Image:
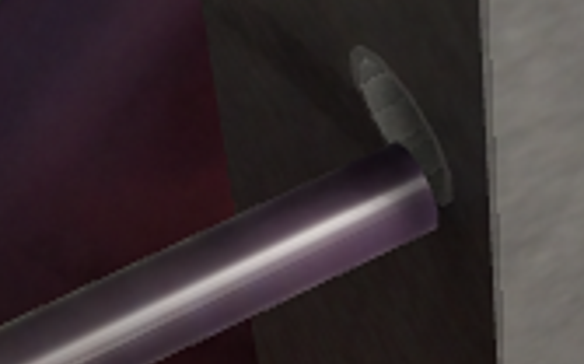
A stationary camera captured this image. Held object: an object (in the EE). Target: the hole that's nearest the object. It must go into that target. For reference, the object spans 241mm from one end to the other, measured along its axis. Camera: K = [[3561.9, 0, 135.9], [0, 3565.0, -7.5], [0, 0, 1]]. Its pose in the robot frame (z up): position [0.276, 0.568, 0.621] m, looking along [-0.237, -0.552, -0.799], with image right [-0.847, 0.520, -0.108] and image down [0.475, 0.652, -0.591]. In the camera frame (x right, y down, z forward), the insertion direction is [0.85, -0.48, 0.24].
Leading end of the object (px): (414, 185)
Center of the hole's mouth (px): (401, 125)
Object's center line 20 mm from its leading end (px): (200, 294)
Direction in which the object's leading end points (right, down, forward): [0.87, -0.42, 0.26]
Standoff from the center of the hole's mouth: 1.1 mm
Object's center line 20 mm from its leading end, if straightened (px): (205, 308)
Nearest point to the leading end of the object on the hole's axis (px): (389, 132)
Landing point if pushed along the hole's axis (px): (426, 178)
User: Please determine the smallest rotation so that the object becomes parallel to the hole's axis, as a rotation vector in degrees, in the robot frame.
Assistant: [0, 3, 2]
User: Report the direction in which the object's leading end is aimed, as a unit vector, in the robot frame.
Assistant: [-1.00, 0.04, -0.05]
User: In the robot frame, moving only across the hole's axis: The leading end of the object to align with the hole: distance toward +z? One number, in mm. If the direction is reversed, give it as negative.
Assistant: +3.6
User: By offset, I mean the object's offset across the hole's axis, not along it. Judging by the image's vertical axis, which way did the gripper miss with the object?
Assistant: Down
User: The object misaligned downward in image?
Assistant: Yes
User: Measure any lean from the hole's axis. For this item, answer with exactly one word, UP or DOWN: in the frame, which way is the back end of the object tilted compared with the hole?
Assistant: UP
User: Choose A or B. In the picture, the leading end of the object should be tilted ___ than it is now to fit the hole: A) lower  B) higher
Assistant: B
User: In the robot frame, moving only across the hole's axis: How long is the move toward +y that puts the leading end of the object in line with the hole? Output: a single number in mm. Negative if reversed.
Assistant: -3.3
